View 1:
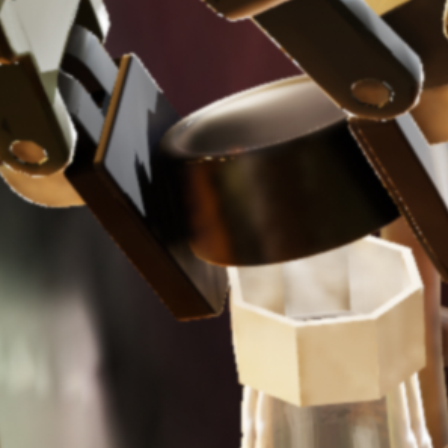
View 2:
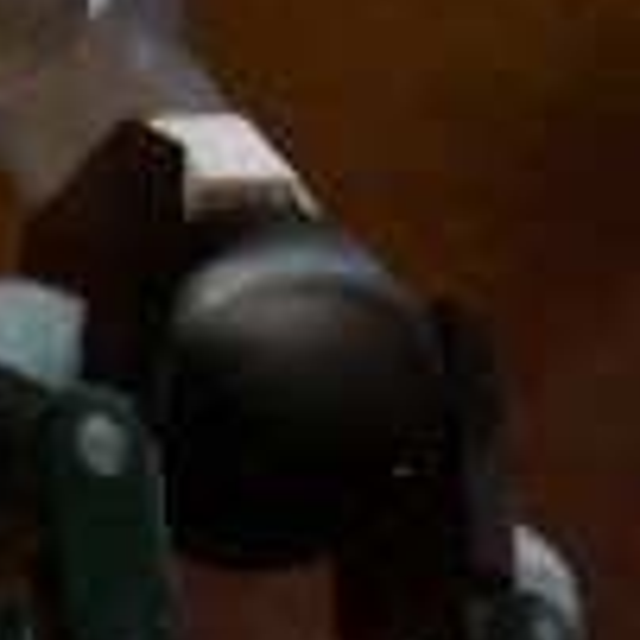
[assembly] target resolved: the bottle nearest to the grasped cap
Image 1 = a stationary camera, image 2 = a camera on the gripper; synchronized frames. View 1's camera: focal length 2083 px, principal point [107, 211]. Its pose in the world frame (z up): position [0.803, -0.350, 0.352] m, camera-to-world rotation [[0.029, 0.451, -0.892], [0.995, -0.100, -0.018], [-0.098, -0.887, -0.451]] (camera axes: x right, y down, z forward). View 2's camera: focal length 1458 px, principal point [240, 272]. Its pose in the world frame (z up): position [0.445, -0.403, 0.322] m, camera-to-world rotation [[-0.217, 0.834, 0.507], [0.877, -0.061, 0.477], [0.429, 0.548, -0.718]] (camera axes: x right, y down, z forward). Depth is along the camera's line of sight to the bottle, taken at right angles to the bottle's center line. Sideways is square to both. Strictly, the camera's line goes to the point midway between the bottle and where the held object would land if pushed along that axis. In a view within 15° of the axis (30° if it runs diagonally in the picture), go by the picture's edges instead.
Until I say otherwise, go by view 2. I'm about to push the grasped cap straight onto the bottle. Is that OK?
Not yet. Tilt the grasped cap's back end 2° right and 15° away from the camera, pivoting on its leading end. Shift the grasped cap 3.0 mm right. Then guide it straight on.
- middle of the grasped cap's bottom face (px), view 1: [305, 220]
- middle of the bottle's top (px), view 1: [323, 275]
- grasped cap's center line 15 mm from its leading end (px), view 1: [277, 124]
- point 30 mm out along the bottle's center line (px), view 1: [312, 90]
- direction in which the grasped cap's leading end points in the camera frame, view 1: [0.30, 0.91, 0.29]
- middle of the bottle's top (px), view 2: [223, 279]
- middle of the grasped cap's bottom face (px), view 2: [241, 348]
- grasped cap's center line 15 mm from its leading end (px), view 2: [282, 415]
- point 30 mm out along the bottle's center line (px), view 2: [348, 443]
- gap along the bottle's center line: 10.6 mm
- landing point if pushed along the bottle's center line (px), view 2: [202, 295]
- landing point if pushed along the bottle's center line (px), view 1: [309, 283]
